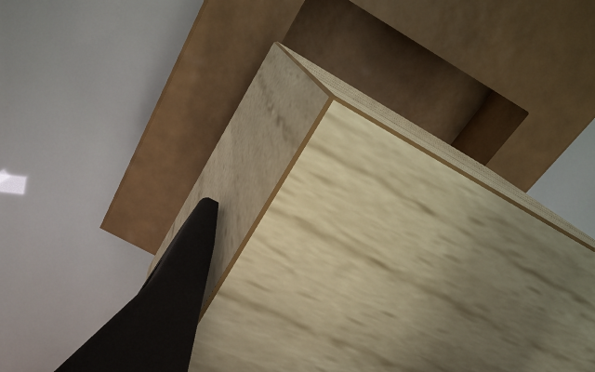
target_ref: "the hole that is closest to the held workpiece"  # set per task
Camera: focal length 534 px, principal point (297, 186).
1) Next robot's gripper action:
Swing the held workpiece's back end 13 deg to the left and 7 deg away from the viewer, pivoting on its leading end. Shift the held workpiece 11.8 mm to the right and 11.9 mm toward the viewer. Then guide it straight in.
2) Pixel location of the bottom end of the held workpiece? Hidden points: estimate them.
(320, 217)
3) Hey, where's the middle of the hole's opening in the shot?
(357, 149)
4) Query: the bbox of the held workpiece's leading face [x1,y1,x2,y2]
[147, 40, 489, 356]
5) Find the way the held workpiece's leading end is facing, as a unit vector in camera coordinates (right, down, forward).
[-0.14, -0.35, 0.93]
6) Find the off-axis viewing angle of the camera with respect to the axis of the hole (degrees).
24 deg
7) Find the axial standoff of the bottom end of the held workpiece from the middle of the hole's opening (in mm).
29.9 mm
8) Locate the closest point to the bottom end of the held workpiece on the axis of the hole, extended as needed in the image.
(358, 187)
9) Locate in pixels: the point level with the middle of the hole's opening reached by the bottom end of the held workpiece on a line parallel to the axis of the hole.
(324, 177)
